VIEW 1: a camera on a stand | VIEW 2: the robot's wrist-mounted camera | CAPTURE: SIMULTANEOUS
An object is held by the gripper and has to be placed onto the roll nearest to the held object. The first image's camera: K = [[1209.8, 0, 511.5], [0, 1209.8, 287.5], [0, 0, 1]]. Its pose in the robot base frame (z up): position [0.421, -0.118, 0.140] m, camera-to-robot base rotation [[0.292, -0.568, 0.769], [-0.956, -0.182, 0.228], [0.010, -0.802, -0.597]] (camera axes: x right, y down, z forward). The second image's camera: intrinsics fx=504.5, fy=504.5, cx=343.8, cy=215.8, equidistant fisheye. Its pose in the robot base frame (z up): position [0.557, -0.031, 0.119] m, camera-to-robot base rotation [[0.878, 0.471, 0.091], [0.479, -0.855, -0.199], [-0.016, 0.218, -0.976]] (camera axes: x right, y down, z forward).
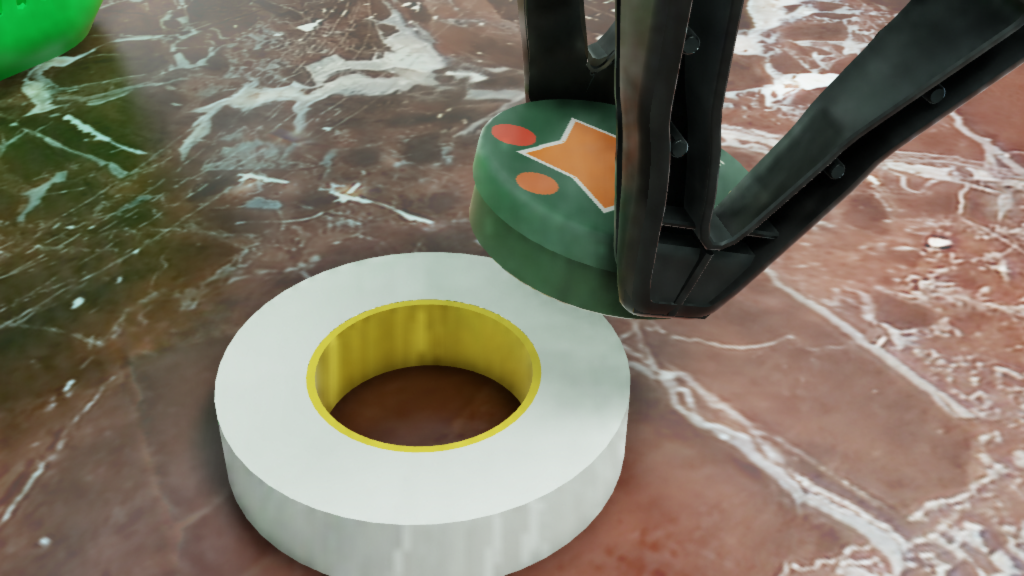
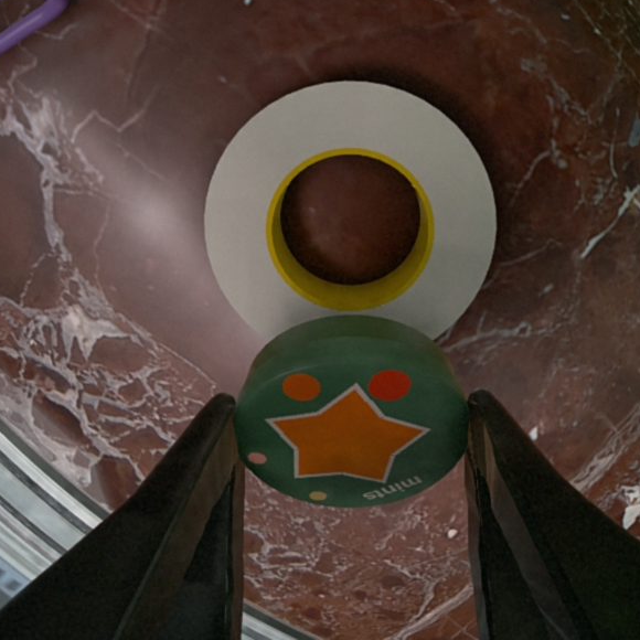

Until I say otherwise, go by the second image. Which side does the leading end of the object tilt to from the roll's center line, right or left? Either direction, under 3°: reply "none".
none
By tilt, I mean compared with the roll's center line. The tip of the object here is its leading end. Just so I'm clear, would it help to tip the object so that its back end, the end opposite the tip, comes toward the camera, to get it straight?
Yes
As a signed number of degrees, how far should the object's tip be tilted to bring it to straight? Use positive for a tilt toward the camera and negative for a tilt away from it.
-12°
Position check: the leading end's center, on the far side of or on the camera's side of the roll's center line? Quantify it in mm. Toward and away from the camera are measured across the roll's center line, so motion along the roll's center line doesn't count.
30.9 mm to the far side
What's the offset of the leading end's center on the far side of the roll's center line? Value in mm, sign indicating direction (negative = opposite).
30.9
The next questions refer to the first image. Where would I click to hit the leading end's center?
x=601, y=242
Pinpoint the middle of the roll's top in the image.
x=424, y=369
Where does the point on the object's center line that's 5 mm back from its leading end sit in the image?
x=609, y=217
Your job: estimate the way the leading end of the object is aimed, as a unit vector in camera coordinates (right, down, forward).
[-0.22, 0.82, 0.53]
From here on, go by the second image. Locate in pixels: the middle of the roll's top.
x=350, y=233
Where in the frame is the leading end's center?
x=350, y=395
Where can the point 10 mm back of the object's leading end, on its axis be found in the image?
x=351, y=429
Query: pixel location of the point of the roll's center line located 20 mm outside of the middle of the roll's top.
x=349, y=257
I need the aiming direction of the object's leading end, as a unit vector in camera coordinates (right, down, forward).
[0.00, -0.42, 0.91]
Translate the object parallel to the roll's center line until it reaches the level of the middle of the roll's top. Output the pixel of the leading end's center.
x=351, y=348
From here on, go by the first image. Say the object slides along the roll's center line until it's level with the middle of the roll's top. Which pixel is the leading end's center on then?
x=594, y=347
